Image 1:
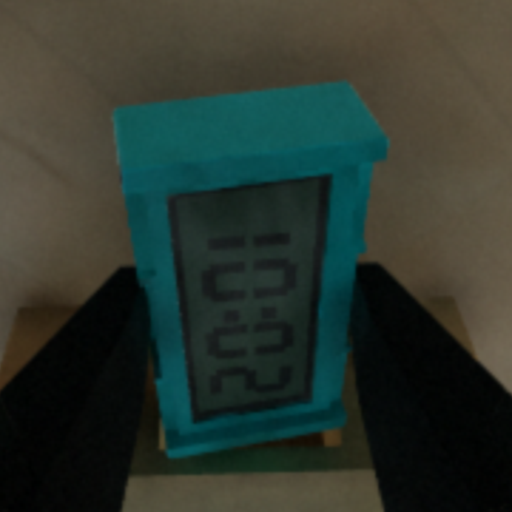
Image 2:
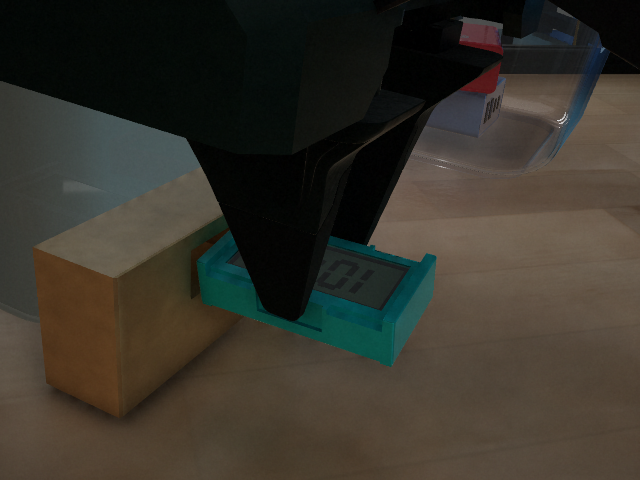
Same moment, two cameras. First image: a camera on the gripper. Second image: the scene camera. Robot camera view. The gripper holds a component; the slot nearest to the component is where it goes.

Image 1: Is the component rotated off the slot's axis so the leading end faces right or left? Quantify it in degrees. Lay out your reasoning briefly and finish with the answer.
Leading end at x=249, y=408
50 mm back along its center line: x=246, y=198
If it were straight, that would be at x=251, y=192
The difference has a component of 5.2 px left
At about 7.03 px/mm, that's 5.2 / 7.03 = 0.7 mm
Its back end leans asin(0.7 / 50) = 1° that way, so its leading end points right
=> right, 1°

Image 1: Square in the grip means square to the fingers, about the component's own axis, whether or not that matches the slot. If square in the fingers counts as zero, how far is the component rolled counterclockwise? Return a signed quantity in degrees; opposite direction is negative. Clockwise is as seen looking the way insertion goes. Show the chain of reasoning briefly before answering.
Across its leading end, its midline runs from x=163, y=424 to x=333, y=393
Square in the fingers, that would run from x=163, y=409 to x=336, y=407
So it's rolled about 12° counterclockwise
=> 12

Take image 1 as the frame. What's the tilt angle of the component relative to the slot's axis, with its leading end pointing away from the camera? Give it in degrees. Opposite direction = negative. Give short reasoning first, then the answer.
Leading end at x=249, y=408
50 mm back along its center line: x=246, y=198
If it were straight, that would be at x=251, y=192
The difference has a component of 5.6 px towards the camera
At about 4.0 px/mm, that's 5.6 / 4.0 = 1.4 mm
Its back end leans asin(1.4 / 50) = 2° that way, so its leading end points away from the camera
=> 2

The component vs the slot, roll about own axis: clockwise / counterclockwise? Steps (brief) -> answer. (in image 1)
Across its leading end, its midline runs from x=163, y=424 to x=333, y=393
Matched to the slot, that would run from x=162, y=411 to x=336, y=405
So it's rolled about 10° counterclockwise
=> counterclockwise

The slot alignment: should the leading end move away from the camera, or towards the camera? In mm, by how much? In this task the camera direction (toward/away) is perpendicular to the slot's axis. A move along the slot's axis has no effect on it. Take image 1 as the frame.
away, 0.9 mm

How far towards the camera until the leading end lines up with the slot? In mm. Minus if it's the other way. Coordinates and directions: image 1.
-0.9

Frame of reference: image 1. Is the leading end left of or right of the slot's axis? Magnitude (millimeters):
right, 0.1 mm
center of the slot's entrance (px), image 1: x=249, y=411
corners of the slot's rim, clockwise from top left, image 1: x=163, y=379, x=330, y=375, x=342, y=445, x=158, y=450
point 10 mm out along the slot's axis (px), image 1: x=249, y=377
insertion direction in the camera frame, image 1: [0.01, 0.75, 0.66]
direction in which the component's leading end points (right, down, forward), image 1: [0.02, 0.73, 0.68]
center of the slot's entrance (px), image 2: x=223, y=253
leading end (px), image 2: x=228, y=253
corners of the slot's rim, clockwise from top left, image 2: x=190, y=250, x=253, y=211, x=251, y=256, x=190, y=300
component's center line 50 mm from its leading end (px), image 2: x=375, y=297
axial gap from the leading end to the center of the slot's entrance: 1.9 mm
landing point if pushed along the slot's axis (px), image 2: x=223, y=251
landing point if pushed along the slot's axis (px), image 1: x=249, y=414
